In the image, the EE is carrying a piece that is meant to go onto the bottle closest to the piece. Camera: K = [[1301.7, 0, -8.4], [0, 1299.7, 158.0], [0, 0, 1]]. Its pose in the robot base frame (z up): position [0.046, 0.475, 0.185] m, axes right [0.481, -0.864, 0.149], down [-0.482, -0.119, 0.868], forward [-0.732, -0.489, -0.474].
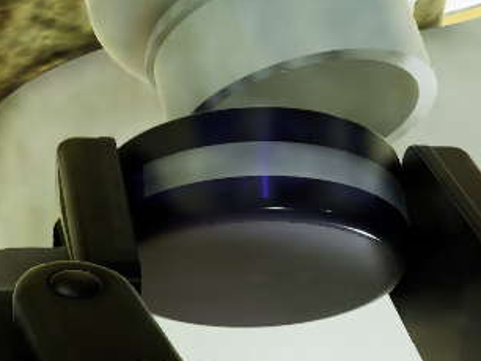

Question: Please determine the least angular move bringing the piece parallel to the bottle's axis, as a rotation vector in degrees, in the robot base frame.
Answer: [9, 6, 0]

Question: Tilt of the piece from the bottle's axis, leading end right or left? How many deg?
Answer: Right, 11°

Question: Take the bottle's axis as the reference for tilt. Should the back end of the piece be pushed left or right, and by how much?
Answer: Right, 11°

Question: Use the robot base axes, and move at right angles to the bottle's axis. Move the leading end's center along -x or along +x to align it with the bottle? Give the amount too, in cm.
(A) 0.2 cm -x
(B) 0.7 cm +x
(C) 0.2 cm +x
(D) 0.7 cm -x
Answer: B

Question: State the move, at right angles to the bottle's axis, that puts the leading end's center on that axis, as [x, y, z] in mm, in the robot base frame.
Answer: [7.3, -5.7, 0.0]

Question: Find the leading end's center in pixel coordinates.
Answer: (247, 178)

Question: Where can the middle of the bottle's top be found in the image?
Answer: (303, 123)

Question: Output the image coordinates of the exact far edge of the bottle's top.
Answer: (316, 177)

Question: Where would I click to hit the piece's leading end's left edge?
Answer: (103, 193)

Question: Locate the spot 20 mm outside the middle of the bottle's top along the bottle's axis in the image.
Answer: (344, 256)

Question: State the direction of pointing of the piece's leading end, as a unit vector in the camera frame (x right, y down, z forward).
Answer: [0.04, -0.88, 0.46]

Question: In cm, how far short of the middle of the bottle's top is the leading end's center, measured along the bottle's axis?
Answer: 0.5 cm

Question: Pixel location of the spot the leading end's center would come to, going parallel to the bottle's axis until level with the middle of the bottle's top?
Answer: (237, 144)
